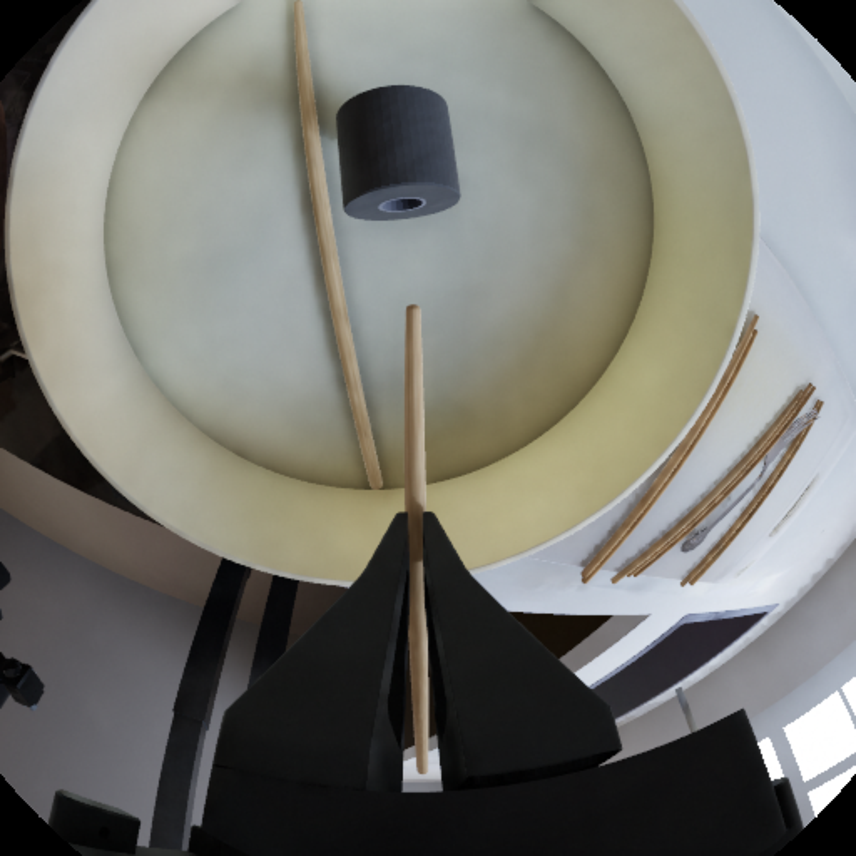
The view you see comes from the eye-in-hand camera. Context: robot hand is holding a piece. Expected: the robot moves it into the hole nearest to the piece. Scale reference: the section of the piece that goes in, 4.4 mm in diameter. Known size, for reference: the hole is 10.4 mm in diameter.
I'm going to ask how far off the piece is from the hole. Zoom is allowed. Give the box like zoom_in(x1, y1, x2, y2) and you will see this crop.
zoom_in(240, 100, 560, 420)
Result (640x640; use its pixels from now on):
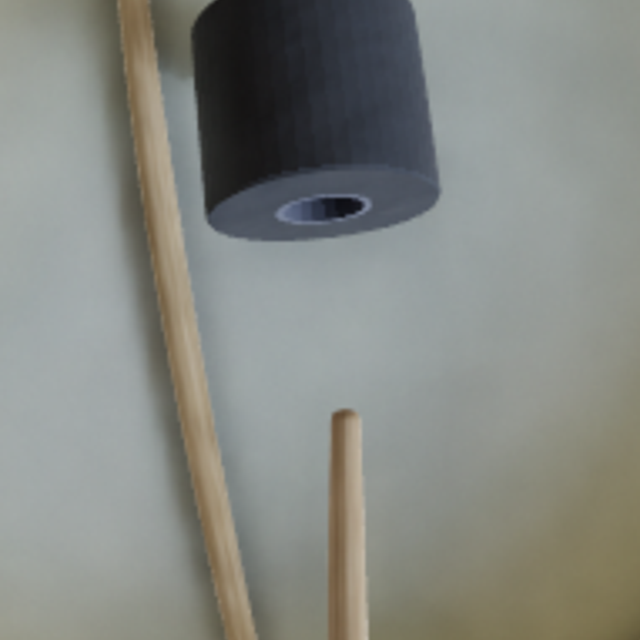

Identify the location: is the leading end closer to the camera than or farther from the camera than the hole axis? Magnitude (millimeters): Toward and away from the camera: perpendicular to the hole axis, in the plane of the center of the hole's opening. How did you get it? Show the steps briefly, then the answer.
Leading end at (345, 408), hole at (323, 209)
Gap along the axis ≈ 26.5 mm
Pushed straight in, it lands at (322, 205)
Its miss has a component of 4.6 px closer to the camera
Scale that way ≈ 2.3 px/mm
Offset = 4.6 / 2.3 = 2.0 mm
Answer: 2.0 mm closer

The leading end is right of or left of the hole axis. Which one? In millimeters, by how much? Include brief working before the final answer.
Leading end at (345, 408), hole at (323, 209)
Gap along the axis ≈ 26.5 mm
Pushed straight in, it lands at (322, 205)
Its miss has a component of 1.2 px left
Scale that way ≈ 8.03 px/mm
Offset = 1.2 / 8.03 = 0.1 mm
Answer: 0.1 mm left

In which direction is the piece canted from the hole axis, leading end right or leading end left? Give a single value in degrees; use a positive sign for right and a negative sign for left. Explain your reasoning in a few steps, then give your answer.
Leading end at (345, 408)
20 mm back along its center line: (346, 568)
If it were straight, that would be at (363, 567)
The difference has a component of 16.8 px left
At about 7.93 px/mm, that's 16.8 / 7.93 = 2.1 mm
Its rear end leans asin(2.1 / 20) = 6° that way, so its leading end points right
Answer: 6

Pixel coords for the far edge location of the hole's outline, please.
(325, 220)

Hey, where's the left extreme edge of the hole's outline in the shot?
(282, 214)

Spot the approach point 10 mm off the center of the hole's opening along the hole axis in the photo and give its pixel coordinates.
(332, 282)

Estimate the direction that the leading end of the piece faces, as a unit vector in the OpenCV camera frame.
[0.00, -0.96, -0.28]
